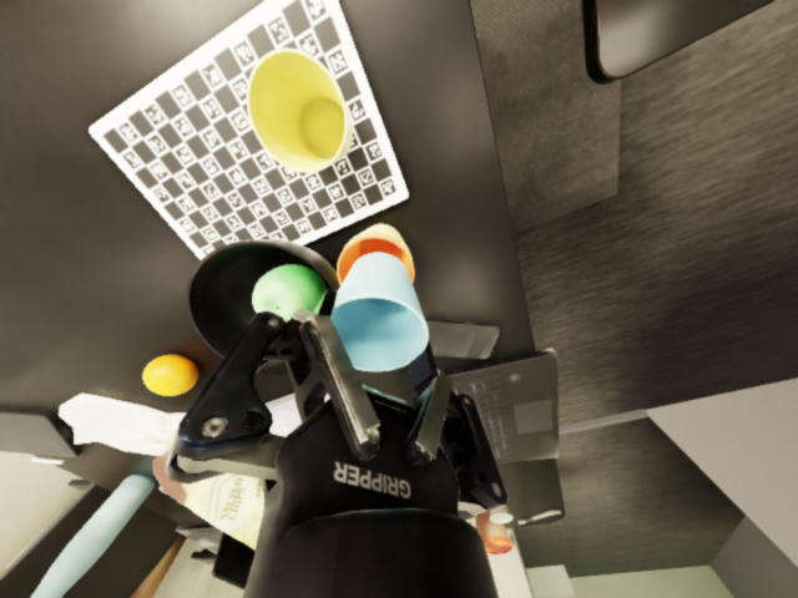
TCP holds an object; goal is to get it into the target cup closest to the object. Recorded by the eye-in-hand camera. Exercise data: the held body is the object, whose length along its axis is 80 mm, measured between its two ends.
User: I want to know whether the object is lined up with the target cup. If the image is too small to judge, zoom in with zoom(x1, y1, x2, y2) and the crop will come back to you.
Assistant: zoom(290, 200, 440, 350)
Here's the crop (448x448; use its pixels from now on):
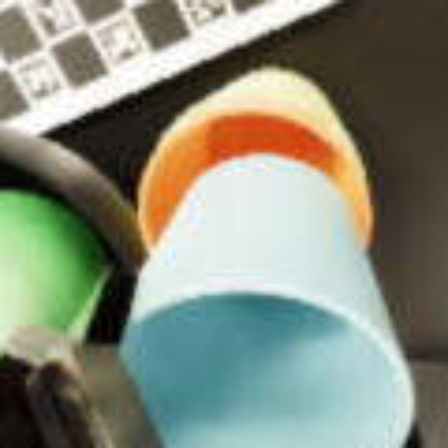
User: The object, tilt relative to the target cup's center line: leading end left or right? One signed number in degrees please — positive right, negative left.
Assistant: -3.2
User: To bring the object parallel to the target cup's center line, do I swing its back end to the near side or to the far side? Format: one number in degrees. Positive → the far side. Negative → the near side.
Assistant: -7.5
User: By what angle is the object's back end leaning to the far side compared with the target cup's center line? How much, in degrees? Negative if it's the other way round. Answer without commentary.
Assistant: 7.5
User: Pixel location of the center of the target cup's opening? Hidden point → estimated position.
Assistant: (255, 222)
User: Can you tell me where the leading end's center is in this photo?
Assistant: (267, 232)
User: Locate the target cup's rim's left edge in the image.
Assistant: (145, 197)
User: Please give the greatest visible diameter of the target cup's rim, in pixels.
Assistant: 220 px
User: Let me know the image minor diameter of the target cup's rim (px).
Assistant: 199 px
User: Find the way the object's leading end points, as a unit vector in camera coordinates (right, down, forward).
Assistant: [-0.02, -0.61, 0.79]
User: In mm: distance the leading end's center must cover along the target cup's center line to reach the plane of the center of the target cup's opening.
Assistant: Can't tell exactly at this size: about 0 to 25 mm. A closer look would help.
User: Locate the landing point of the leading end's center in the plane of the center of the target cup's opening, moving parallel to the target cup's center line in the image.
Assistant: (268, 225)
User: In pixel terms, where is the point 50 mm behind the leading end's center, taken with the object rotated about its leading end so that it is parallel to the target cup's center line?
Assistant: (252, 310)
